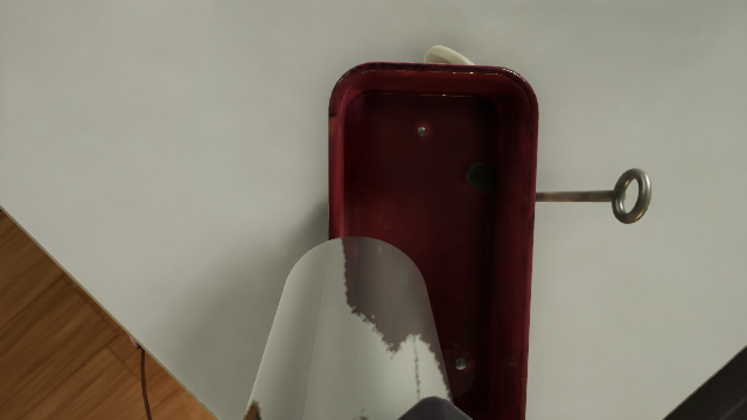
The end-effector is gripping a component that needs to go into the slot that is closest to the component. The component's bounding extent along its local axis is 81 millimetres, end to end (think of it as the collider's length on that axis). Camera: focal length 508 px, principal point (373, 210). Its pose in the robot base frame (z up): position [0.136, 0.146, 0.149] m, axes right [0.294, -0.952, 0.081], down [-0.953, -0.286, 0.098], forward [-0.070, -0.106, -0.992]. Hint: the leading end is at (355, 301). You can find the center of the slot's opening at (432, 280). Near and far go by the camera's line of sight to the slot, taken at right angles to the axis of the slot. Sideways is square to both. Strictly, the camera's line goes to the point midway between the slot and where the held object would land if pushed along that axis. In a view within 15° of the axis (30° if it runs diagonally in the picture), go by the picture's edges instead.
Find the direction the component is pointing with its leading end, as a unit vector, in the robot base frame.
[0.25, 0.01, -0.97]

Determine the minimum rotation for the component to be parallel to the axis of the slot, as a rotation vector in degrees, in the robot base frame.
[-1, 15, 0]

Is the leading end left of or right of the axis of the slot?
Left

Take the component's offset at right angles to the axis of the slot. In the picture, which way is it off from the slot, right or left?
left

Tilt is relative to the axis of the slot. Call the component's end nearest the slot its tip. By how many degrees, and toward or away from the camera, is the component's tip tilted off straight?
11 degrees, toward the camera.

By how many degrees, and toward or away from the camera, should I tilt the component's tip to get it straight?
11 degrees, away from the camera.

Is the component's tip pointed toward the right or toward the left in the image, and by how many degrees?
Toward the right, 9°

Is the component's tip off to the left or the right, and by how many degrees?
The right, 9°

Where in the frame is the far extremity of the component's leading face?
(386, 355)

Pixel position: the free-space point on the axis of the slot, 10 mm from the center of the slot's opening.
(441, 291)

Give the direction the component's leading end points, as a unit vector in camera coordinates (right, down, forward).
[-0.02, -0.34, 0.94]

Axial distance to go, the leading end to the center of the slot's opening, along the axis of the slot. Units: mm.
9.3 mm

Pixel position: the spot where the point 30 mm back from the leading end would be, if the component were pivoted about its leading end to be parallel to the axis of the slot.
(364, 353)

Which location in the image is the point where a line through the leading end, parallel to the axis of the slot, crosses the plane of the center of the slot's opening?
(353, 290)
